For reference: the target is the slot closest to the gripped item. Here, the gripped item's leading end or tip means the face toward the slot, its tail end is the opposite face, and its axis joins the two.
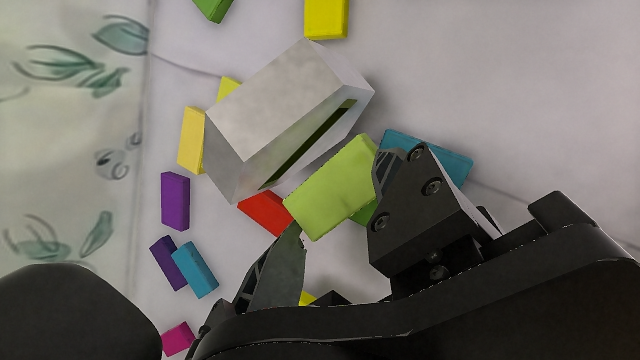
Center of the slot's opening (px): (304, 148)
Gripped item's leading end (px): (320, 168)
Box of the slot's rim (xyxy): [263, 107, 349, 184]
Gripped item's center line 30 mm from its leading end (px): (354, 211)
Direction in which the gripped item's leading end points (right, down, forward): [-0.62, -0.78, 0.08]
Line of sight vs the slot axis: 77 degrees
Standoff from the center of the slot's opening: 15 mm
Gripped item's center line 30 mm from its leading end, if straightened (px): (354, 211)
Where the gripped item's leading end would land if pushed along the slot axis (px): (303, 147)
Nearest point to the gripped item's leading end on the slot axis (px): (321, 168)

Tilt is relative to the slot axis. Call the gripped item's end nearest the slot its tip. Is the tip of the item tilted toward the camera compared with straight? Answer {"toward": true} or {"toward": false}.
{"toward": true}

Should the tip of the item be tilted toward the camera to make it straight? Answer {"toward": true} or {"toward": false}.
{"toward": false}

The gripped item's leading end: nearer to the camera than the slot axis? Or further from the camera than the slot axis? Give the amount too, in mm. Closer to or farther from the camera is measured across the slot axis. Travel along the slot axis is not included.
Unclear from this view: somewhere between 11 mm nearer and 1 mm further. A closer look or another angle would help.
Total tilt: 2 degrees
